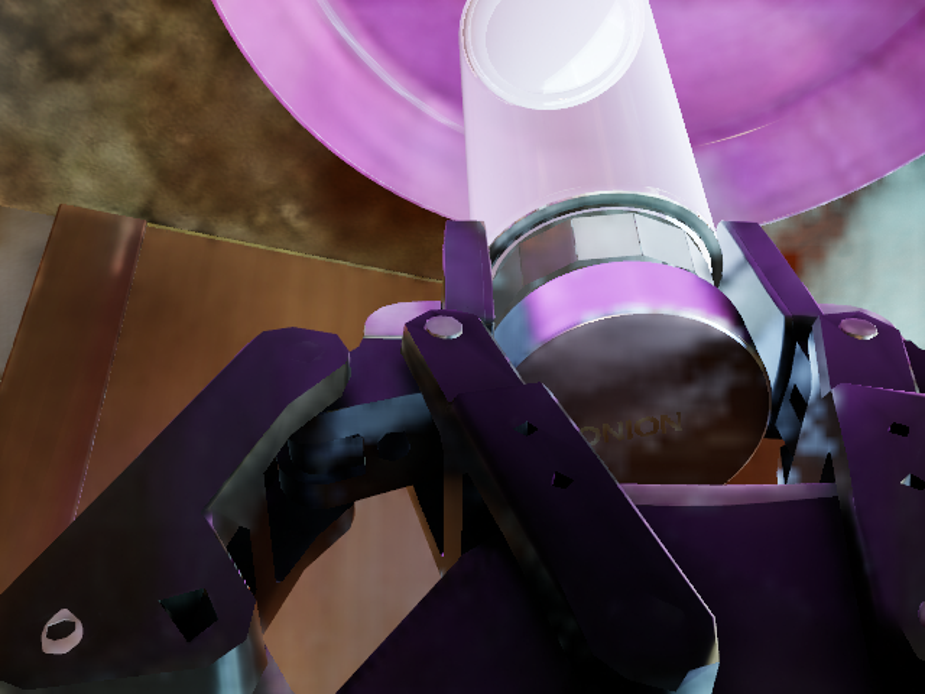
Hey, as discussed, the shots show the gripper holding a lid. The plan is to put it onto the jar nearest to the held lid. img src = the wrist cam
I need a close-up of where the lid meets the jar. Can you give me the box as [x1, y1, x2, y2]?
[390, 20, 880, 510]
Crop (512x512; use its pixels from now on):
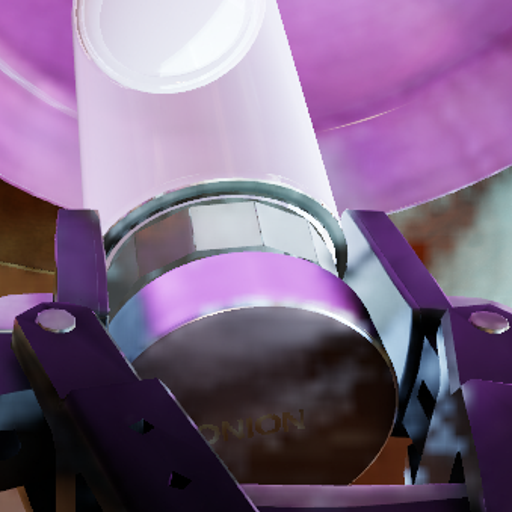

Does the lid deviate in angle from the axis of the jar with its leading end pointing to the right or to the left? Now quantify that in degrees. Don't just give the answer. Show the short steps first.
Leading end at (234, 370)
10 mm back along its center line: (245, 414)
If it were straight, that would be at (243, 425)
The difference has a component of 3.8 px to the right
At about 6.9 px/mm, that's 3.8 / 6.9 = 0.6 mm
Its back end leans asin(0.6 / 10) = 3° that way, so its leading end points to the left
Answer: Left, 3°

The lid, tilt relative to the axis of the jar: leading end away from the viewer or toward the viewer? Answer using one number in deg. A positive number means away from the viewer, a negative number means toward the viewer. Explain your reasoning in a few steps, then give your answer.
If it were straight, the lid would be seen about 55° from end-on
It's seen about 41° from end-on
Its back end leans 55 - 41 = 14° toward the viewer, so its leading end points away from the viewer
Answer: +14

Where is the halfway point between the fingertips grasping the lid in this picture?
(208, 261)

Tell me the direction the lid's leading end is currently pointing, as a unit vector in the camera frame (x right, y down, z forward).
[-0.03, -0.61, 0.79]

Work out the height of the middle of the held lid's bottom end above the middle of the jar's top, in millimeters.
9.1 mm

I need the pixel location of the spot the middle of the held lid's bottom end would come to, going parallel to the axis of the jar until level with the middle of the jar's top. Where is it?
(226, 325)
